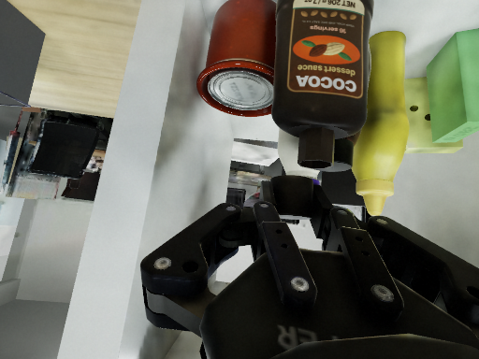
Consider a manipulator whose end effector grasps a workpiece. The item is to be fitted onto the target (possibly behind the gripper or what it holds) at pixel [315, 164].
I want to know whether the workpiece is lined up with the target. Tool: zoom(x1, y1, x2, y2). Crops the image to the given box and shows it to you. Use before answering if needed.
zoom(200, 120, 350, 270)
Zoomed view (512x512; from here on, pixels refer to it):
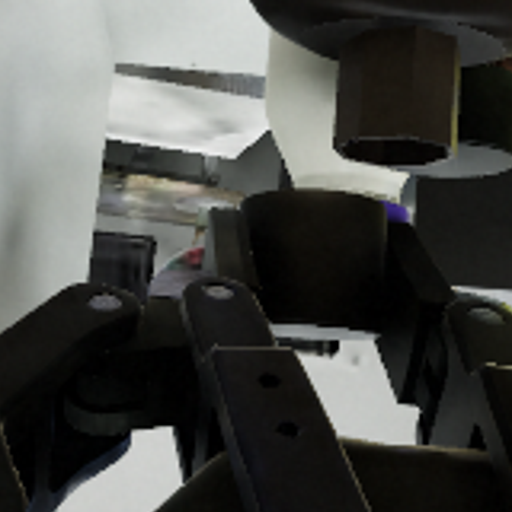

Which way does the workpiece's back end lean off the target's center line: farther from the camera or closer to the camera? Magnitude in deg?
3° closer

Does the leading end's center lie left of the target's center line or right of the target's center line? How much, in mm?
16 mm left

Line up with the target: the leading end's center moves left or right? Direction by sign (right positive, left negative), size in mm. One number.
+16

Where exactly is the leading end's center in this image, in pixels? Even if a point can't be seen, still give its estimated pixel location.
(311, 206)

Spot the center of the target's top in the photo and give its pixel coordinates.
(393, 153)

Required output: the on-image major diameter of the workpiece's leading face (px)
147

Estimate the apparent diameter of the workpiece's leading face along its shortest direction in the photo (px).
36

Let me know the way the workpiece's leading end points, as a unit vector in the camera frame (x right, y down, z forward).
[0.09, -0.97, 0.24]

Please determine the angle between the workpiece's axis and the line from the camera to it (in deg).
76

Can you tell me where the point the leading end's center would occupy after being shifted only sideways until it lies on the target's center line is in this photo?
(389, 213)

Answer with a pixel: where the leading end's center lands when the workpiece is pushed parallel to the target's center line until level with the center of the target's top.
(315, 147)
